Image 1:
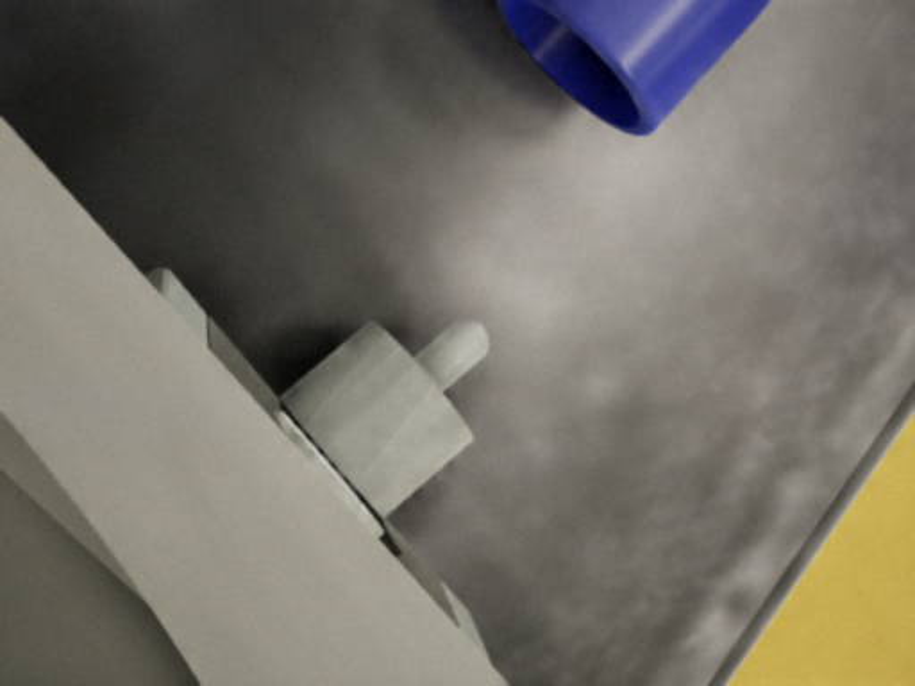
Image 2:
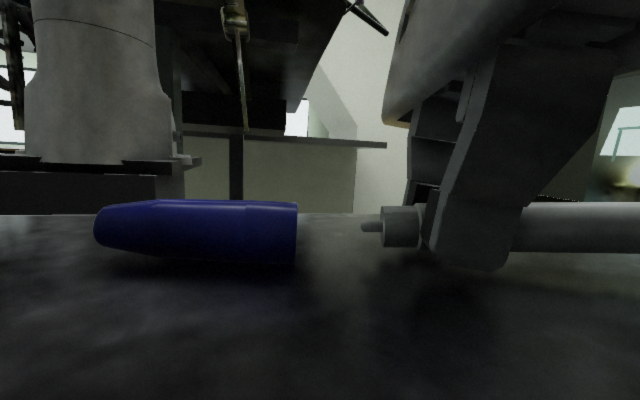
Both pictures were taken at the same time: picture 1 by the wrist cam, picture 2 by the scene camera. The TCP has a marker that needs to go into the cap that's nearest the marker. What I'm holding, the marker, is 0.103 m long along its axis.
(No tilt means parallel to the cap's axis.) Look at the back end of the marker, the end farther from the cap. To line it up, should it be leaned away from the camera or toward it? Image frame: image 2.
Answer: Away
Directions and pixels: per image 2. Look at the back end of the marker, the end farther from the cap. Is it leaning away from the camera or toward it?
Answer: Toward it
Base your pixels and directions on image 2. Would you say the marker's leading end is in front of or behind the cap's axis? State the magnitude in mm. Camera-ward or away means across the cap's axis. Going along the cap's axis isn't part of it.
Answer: 10.0 mm behind
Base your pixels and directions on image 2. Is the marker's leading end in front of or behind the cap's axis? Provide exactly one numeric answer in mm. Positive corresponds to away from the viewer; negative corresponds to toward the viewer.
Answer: 10.0
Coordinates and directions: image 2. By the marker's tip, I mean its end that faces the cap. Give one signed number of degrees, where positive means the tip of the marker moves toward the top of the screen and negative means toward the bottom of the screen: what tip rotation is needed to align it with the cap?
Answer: 2
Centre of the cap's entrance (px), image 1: (571, 65)
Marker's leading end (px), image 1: (483, 327)
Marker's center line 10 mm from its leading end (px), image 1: (398, 400)
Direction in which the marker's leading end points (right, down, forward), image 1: [0.75, -0.64, 0.15]
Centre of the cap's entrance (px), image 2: (296, 232)
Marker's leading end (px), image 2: (360, 226)
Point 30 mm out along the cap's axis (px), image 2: (395, 236)
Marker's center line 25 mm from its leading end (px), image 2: (436, 226)
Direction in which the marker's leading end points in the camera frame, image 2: [-0.99, 0.01, 0.10]
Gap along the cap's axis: 21.5 mm
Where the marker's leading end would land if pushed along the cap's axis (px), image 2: (296, 223)
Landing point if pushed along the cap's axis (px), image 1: (644, 149)
